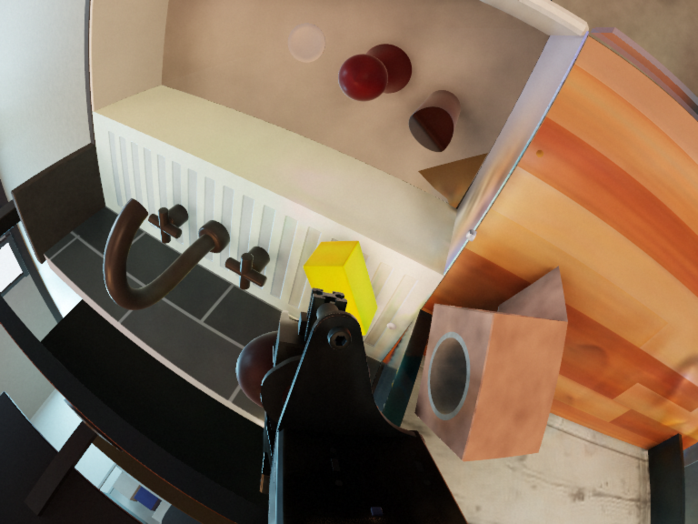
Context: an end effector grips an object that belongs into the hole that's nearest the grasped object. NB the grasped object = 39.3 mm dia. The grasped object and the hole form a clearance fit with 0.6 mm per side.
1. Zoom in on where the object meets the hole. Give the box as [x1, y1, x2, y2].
[110, 144, 490, 524]
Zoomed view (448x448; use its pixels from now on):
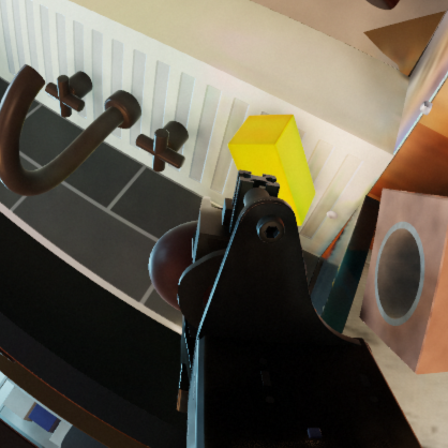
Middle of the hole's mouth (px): [397, 273]
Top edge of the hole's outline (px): [400, 228]
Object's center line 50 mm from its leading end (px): [179, 266]
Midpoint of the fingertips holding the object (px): [225, 263]
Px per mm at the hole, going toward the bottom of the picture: 2.2
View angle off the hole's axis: 62 degrees
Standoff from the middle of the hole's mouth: 42.6 mm
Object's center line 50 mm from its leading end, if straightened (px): [180, 257]
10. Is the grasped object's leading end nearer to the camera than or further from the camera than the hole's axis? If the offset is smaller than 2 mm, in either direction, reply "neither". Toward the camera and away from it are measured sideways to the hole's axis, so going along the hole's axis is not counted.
Nearer
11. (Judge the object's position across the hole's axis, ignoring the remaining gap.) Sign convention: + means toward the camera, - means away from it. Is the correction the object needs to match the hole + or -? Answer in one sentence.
The correction is -.
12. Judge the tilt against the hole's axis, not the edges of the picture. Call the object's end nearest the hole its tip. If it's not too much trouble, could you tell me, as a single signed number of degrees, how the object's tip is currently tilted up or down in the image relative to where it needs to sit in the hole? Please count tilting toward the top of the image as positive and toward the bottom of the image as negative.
+4°
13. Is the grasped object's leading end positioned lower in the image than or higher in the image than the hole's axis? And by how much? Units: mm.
Lower, 2.2 mm
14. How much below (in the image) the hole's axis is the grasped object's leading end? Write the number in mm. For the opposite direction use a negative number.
2.2
